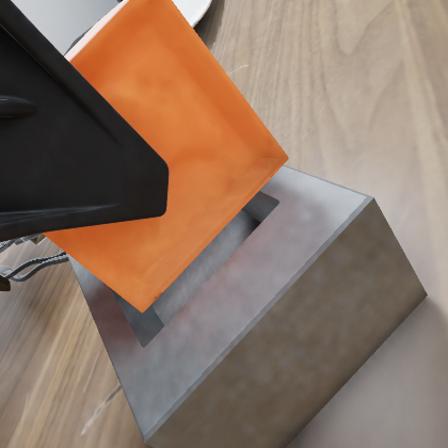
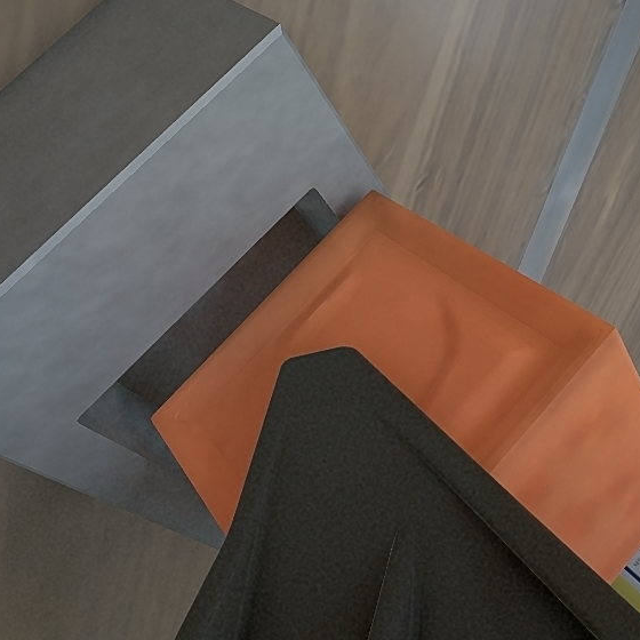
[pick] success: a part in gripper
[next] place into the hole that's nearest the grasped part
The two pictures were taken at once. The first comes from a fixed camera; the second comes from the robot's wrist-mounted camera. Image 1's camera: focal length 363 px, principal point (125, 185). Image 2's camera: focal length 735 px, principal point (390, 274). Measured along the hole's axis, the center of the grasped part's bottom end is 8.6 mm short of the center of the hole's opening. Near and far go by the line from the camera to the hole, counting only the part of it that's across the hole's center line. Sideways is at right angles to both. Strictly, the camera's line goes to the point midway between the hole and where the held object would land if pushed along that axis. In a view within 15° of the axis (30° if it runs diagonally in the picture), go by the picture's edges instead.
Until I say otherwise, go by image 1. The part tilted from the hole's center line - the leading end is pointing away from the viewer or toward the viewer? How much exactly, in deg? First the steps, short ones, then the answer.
If it were straight, the part would be seen about 55° from end-on
It's seen about 61° from end-on
Its tail end leans 61 - 55 = 6° away from the viewer, so its leading end points toward the viewer
Answer: Toward, 6 degrees
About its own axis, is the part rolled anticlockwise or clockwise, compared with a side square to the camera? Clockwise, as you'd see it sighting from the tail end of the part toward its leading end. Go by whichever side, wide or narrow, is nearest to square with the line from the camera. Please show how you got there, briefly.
Across its leading end, its midline runs from (115, 266) to (232, 143)
Square to the camera, that would run from (114, 262) to (235, 145)
So it's rolled about 5° anticlockwise
Answer: Anticlockwise
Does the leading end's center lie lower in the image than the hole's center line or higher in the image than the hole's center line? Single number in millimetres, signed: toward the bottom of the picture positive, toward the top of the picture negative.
-8.0
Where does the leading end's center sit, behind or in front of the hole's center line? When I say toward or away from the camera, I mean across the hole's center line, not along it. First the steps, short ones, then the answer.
Image 1: leading end at (174, 204), hole at (167, 231)
Image 2: leading end at (342, 373), hole at (280, 369)
Let g be the gap along the axis, d the offset away from image 1's camera, and s the offset downward in image 1
s ≈ -8.0 mm
In image 1 it looks 4.2 mm out along the axis: 0.79 g + 0.61 d + 0.02 s = 4.2
In image 2 it looks 8.9 mm out along the axis: 0.76 g - 0.65 d + 0.03 s = 8.9
Solving: g = 8.6 mm, d = -4.0 mm
Answer: In front
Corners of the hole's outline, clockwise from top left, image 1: (183, 153), (281, 201), (143, 349), (91, 252)
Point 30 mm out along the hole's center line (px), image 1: (108, 177)
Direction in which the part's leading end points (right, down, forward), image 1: [0.67, 0.65, 0.37]
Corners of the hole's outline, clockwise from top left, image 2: (74, 421), (313, 185), (424, 333), (253, 514)
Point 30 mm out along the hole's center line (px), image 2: (371, 466)
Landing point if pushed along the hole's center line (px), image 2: (317, 350)
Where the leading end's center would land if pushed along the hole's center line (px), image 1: (189, 220)
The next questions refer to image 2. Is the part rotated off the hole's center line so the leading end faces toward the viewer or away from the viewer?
Away
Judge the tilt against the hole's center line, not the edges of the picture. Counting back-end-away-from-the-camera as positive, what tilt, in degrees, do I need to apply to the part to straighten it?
6 degrees
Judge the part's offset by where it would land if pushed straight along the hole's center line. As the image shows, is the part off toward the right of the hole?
Yes
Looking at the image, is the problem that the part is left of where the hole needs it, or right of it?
It's right of it.
